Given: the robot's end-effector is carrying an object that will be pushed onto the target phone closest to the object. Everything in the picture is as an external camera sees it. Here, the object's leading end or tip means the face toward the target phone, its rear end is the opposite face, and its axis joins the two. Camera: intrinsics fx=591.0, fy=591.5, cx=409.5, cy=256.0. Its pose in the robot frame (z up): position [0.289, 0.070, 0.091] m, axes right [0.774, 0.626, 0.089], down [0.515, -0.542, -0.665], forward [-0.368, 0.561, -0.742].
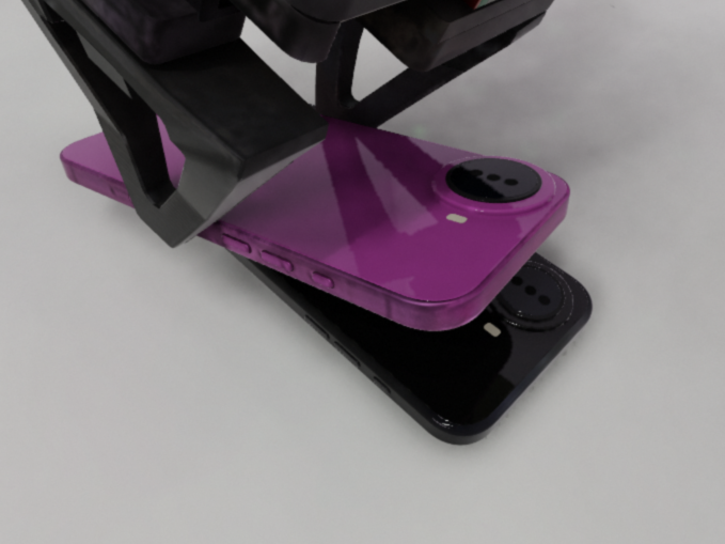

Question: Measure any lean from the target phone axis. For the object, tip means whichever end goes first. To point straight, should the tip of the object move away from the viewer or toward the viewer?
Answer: away
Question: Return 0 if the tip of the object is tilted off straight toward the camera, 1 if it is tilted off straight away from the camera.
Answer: 0
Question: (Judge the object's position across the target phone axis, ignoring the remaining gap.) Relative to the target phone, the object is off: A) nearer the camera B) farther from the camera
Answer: A
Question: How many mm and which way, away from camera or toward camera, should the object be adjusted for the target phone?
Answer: 4.9 mm away from the camera.
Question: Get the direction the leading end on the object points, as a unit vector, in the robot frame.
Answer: [0.23, -0.13, -0.96]
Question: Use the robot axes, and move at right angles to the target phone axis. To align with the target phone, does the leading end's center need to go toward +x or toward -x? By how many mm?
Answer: +x, 11.3 mm
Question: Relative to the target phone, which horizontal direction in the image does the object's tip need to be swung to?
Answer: Left
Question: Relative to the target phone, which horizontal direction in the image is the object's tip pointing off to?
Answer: Right
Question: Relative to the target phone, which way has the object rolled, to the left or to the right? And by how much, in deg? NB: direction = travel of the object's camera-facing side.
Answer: right, 8 deg
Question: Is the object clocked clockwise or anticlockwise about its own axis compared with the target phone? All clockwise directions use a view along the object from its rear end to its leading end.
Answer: anticlockwise
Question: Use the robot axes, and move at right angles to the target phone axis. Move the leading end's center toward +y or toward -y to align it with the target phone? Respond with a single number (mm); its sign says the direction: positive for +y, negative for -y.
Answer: 17.7
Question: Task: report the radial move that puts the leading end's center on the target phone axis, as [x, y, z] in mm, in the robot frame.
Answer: [11.3, 17.7, 0.0]
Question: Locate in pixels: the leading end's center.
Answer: [300, 188]
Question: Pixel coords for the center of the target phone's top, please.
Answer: [365, 228]
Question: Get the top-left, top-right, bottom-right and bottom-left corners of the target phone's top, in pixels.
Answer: [147, 166], [304, 93], [608, 297], [467, 451]
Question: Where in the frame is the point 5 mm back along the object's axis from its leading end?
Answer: [298, 173]
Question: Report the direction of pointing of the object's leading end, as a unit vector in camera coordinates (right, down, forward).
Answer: [0.01, 0.83, 0.56]
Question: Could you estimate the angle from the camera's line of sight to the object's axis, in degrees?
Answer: 63 deg
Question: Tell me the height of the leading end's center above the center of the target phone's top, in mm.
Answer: 22.1 mm
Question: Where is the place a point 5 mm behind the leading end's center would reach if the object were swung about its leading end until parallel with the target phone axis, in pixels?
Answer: [299, 175]
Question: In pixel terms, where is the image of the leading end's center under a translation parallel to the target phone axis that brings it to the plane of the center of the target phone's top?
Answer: [303, 238]
